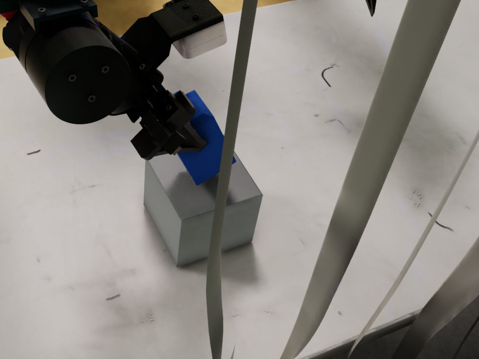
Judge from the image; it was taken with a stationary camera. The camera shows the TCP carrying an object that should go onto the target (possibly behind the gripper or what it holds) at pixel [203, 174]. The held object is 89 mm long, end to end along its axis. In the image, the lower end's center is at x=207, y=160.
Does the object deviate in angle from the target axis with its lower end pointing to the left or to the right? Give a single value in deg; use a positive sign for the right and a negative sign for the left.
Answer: +24

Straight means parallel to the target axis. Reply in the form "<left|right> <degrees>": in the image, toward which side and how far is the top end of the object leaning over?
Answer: left 24

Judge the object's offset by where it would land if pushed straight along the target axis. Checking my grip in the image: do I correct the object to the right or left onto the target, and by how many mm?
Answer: Left, 1.7 mm

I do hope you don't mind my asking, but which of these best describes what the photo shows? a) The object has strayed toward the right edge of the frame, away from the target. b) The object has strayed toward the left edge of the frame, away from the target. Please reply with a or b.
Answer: a

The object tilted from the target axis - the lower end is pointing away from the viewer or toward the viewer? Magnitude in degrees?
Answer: 6° away

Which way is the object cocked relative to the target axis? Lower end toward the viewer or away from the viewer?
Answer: away

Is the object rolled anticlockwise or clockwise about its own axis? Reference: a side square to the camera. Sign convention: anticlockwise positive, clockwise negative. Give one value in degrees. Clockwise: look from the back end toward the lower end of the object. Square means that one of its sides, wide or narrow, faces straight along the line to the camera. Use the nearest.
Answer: +4
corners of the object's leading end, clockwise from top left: x=179, y=158, x=217, y=134, x=236, y=161, x=196, y=186
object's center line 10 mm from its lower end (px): x=204, y=154
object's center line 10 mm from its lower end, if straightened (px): x=208, y=153

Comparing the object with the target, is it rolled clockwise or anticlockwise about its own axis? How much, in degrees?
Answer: 0°
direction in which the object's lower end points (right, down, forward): [0.29, 0.57, 0.76]
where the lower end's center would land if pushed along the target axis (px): x=205, y=175
